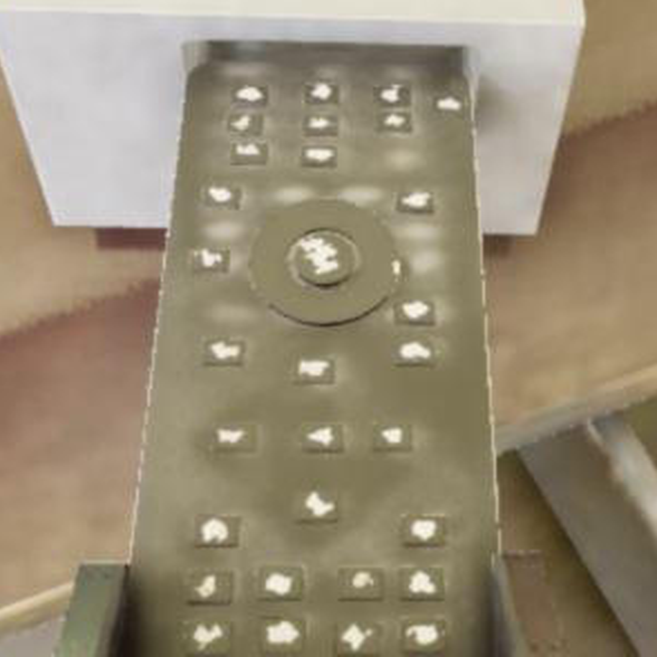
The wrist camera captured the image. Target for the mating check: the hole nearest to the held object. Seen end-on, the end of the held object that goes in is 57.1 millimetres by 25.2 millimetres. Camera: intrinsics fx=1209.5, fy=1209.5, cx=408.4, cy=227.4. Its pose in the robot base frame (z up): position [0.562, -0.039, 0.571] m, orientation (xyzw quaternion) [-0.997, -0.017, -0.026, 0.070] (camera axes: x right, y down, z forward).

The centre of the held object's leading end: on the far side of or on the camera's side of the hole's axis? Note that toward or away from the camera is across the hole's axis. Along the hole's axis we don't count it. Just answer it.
Far side
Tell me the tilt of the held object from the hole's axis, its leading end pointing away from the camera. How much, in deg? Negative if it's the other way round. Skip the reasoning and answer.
0
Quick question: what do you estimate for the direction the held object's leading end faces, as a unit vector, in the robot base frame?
[-0.02, 0.89, -0.45]
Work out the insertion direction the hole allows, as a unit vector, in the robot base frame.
[-0.01, 0.89, -0.46]
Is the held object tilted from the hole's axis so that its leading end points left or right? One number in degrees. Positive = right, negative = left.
0
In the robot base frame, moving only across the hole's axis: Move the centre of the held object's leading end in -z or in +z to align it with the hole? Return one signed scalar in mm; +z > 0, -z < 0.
1.7
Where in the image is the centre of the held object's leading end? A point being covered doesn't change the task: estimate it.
[329, 98]
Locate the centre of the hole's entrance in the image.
[332, 89]
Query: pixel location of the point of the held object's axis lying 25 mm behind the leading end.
[327, 195]
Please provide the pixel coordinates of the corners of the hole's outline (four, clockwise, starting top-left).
[179, 38], [483, 45], [470, 135], [193, 129]
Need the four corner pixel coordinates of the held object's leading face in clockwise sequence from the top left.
[197, 57], [460, 64], [451, 136], [206, 130]
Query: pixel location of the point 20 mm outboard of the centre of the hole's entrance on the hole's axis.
[330, 165]
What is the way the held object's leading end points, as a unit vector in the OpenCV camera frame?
[-0.02, -0.82, 0.57]
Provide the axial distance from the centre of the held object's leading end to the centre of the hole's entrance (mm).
0.8
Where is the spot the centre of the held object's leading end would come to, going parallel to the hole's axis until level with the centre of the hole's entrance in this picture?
[329, 95]
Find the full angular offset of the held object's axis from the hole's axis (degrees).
1
